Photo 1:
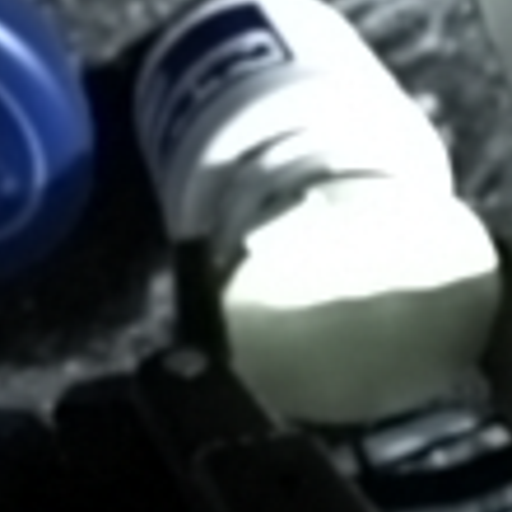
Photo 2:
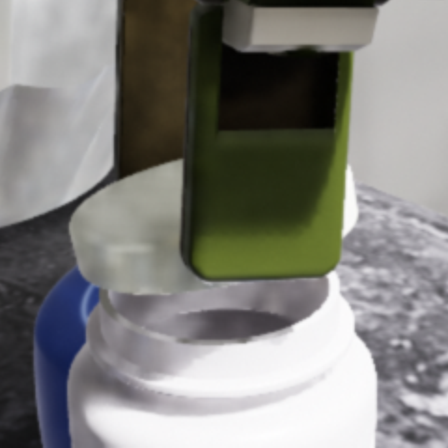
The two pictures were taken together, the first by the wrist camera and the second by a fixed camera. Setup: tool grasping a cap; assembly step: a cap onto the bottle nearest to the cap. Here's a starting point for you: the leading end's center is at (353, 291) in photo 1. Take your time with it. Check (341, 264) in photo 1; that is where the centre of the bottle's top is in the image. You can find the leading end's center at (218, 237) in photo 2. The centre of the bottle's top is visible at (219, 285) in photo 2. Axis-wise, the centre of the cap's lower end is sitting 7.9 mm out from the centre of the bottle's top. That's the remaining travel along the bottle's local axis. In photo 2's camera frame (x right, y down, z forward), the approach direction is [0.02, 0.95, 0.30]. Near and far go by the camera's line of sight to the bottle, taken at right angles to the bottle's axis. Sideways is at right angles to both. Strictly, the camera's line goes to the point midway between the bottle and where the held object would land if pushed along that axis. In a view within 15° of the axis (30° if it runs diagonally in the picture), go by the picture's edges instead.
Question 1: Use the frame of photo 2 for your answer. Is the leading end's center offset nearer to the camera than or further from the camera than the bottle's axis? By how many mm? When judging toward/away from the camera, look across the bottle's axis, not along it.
further, 0.6 mm
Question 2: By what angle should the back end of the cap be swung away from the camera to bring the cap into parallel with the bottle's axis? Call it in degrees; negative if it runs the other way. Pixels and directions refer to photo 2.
-6
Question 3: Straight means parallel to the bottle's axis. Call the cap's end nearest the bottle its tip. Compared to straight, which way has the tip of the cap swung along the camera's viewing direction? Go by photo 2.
Toward the camera
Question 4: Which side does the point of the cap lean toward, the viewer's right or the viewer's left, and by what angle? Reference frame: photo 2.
The viewer's right, 10°
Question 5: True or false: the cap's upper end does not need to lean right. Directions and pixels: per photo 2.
false
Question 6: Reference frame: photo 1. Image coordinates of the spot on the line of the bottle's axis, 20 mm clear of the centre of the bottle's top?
(381, 339)
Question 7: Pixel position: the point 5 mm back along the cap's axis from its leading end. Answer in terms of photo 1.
(358, 314)
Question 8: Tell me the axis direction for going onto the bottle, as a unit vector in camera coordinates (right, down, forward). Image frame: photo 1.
[-0.18, -0.52, 0.84]
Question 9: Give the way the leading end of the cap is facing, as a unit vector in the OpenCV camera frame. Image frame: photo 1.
[-0.03, -0.64, 0.77]
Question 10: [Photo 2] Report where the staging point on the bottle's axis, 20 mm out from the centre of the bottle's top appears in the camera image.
(216, 165)
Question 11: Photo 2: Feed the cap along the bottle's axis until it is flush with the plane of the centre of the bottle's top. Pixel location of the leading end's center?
(219, 283)
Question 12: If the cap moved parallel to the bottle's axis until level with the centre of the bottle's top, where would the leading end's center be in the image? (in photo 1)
(338, 263)
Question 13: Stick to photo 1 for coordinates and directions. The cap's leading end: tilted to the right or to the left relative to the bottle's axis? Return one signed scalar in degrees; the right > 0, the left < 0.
11
